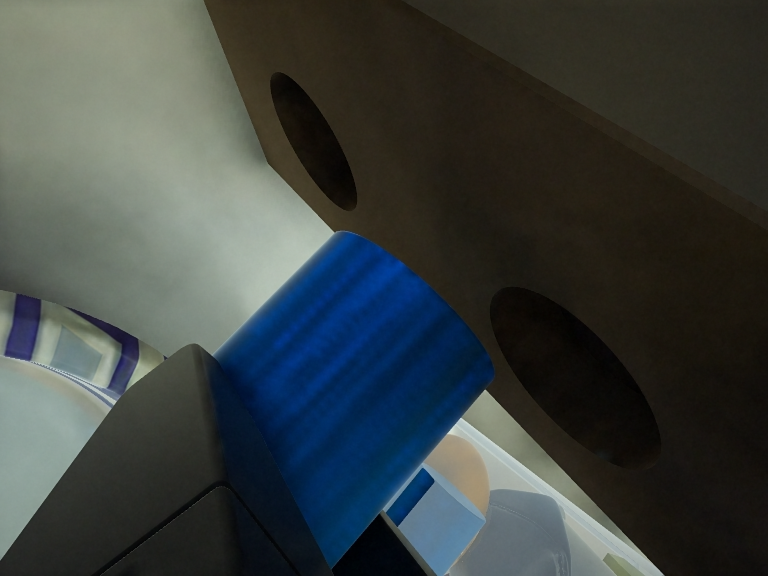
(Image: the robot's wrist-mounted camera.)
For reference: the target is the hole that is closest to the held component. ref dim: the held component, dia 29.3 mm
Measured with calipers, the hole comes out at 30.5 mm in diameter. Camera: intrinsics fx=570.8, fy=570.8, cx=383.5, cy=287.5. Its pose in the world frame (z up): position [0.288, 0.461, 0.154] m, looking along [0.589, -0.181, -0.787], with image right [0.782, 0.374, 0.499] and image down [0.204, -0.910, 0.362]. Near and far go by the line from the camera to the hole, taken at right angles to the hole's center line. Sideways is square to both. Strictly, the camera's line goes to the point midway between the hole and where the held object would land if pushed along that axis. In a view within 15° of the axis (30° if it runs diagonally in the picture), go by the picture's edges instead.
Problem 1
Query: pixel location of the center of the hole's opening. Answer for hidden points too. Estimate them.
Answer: (564, 378)
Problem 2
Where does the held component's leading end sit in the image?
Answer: (412, 306)
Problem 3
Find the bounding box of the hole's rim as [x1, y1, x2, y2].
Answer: [489, 286, 661, 469]
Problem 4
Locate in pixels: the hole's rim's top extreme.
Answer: (495, 292)
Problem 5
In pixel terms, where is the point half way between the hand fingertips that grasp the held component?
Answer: (238, 436)
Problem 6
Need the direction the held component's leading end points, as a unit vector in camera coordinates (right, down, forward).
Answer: [0.67, -0.71, 0.21]
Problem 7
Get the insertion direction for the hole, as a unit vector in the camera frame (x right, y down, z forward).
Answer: [0.80, -0.55, 0.26]
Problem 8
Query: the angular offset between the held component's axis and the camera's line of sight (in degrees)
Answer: 78°
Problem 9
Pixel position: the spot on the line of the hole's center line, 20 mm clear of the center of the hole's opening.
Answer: (454, 468)
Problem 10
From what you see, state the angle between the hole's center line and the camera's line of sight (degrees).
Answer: 67°
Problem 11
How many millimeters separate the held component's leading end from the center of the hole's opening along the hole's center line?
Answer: 11.7 mm
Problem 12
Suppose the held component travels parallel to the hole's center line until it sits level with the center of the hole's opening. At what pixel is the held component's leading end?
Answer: (476, 261)
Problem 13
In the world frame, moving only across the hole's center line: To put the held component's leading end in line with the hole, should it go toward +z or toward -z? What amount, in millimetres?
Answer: +z, 13.7 mm
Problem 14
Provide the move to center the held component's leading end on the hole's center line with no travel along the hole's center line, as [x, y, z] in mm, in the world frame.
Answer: [11.4, -10.1, 13.7]
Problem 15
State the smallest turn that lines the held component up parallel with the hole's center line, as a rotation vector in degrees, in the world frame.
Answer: [4, -3, -11]
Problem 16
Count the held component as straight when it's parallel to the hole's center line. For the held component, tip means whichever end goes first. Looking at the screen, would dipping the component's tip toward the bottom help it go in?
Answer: Yes
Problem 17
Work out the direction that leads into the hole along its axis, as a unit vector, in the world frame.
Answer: [0.66, 0.75, 0.00]
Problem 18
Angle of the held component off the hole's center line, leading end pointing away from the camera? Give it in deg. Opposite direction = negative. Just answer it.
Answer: -5
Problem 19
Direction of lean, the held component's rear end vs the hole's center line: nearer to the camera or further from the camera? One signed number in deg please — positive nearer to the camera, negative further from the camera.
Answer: -5
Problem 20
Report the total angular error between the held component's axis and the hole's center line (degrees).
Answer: 12°
